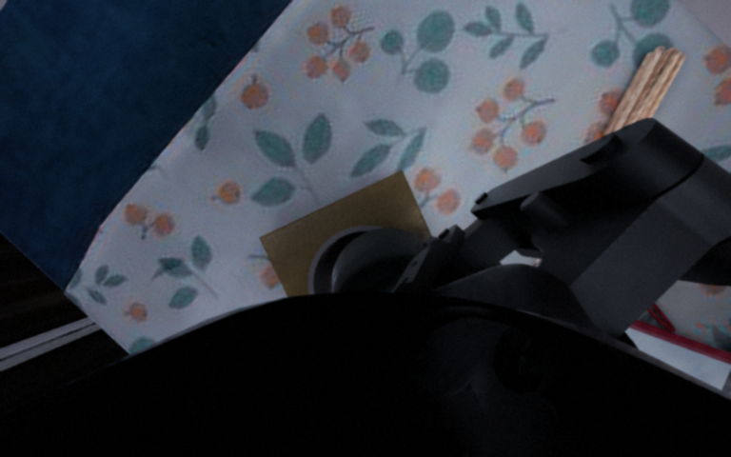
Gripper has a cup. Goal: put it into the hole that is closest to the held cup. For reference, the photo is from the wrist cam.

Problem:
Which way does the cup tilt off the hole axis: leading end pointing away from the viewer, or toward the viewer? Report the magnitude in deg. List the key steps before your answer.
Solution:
If it were straight, the cup would be seen about 18° from end-on
It's seen about 23° from end-on
Its rear end leans 23 - 18 = 5° away from the viewer, so its leading end points toward the viewer
Answer: toward, 5 degrees
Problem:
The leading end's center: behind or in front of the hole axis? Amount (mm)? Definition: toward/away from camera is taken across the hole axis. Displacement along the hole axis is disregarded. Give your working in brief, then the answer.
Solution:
Leading end at (387, 282), hole at (366, 285)
Gap along the axis ≈ 5.3 mm
Pushed straight in, it lands at (387, 280)
Its miss has a component of 5.1 px toward the viewer
Scale that way ≈ 1.36 px/mm
Offset = 5.1 / 1.36 = 3.7 mm
Answer: in front, 3.7 mm
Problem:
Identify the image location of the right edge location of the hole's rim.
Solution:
(421, 286)
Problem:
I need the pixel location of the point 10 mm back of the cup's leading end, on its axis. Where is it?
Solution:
(389, 288)
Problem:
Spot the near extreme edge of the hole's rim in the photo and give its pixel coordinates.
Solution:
(367, 231)
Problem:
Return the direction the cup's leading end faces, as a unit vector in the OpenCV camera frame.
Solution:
[-0.02, -0.14, 0.99]
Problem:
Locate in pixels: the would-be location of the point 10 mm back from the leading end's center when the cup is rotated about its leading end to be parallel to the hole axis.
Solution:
(388, 287)
